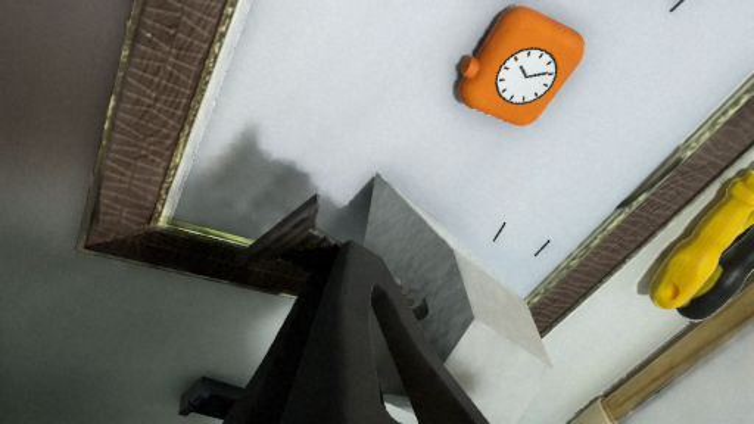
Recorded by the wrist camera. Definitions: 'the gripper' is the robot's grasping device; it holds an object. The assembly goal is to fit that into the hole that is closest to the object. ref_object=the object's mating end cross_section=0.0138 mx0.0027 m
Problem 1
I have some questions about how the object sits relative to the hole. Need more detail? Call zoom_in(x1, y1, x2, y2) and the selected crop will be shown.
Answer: zoom_in(260, 180, 480, 400)
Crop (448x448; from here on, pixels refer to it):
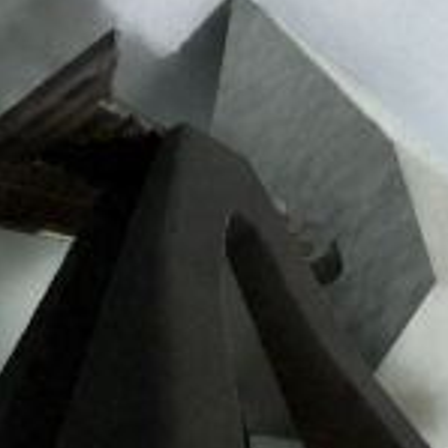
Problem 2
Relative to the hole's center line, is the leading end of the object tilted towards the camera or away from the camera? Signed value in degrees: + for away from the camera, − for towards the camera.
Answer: +1.1
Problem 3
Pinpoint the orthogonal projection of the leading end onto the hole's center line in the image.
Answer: (284, 276)
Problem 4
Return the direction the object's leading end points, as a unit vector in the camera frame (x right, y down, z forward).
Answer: [0.67, 0.46, 0.58]
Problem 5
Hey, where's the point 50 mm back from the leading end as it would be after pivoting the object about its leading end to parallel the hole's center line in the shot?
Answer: (56, 109)
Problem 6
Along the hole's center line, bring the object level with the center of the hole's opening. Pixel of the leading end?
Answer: (309, 259)
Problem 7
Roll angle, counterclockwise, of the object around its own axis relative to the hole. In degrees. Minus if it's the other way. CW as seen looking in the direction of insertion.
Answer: -3.5
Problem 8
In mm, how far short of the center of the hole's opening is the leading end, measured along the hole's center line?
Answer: 2.9 mm
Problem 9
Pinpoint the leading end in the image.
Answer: (297, 252)
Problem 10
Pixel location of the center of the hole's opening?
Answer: (296, 283)
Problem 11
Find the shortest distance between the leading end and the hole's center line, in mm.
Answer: 4.3 mm
